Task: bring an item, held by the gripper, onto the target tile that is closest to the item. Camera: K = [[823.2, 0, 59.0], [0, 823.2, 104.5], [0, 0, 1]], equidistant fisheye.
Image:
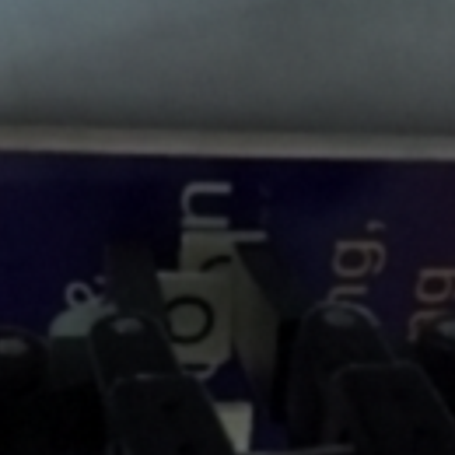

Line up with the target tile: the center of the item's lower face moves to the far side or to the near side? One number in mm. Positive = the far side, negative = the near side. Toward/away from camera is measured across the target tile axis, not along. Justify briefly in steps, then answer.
Leading end at [183, 316], target tile at [223, 276]
Gap along the axis ≈ 12.1 mm
Pushed straight on, it lands at [182, 289]
Its miss has a component of 7.6 px to the far side
Scale that way ≈ 3.91 px/mm
Offset = 7.6 / 3.91 = 1.9 mm
Answer: -1.9

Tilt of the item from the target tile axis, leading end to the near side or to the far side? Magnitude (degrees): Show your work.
Leading end at [183, 316]
10 mm back along its center line: [191, 326]
If it were straight, that would be at [185, 340]
The difference has a component of 11.0 px to the near side
At about 4.21 px/mm, that's 11.0 / 4.21 = 2.6 mm
Its tail end leans asin(2.6 / 10) = 15° that way, so its leading end points to the far side
Answer: 15° to the far side
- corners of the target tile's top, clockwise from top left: [182, 236], [269, 238], [261, 314], [178, 313]
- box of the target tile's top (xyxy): [178, 236, 269, 314]
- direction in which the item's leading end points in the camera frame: [-0.01, 0.03, 1.00]
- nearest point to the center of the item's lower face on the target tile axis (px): [228, 302]
